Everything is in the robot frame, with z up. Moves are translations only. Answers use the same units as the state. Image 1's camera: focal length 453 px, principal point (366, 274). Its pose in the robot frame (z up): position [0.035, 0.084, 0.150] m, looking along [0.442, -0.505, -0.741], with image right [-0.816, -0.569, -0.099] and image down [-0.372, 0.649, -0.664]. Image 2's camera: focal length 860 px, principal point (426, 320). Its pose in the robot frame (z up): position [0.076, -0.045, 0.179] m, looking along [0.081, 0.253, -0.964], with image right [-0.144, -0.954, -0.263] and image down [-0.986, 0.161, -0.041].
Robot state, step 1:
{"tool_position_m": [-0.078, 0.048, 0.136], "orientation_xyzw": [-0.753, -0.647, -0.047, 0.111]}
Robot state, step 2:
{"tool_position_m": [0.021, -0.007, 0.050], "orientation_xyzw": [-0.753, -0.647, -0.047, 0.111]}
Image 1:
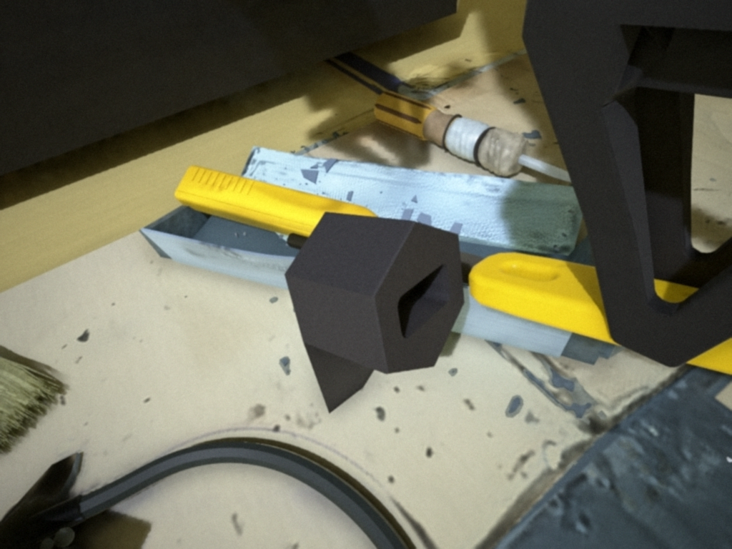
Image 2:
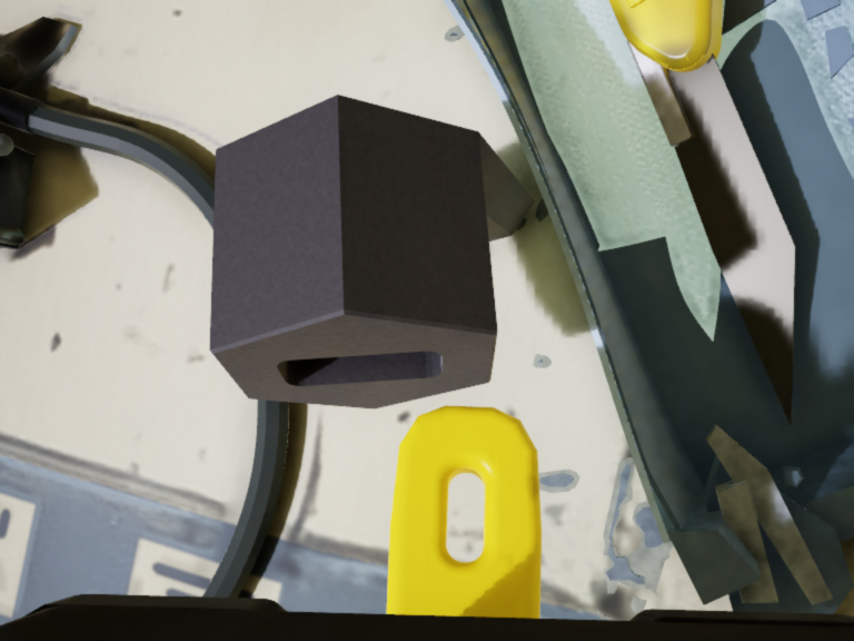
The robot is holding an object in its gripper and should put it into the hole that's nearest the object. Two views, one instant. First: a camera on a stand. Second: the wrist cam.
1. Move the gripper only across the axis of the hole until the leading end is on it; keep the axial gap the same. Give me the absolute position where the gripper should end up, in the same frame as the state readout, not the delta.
[0.022, 0.011, 0.052]
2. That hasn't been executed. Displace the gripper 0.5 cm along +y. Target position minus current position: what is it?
[0.000, 0.005, 0.000]
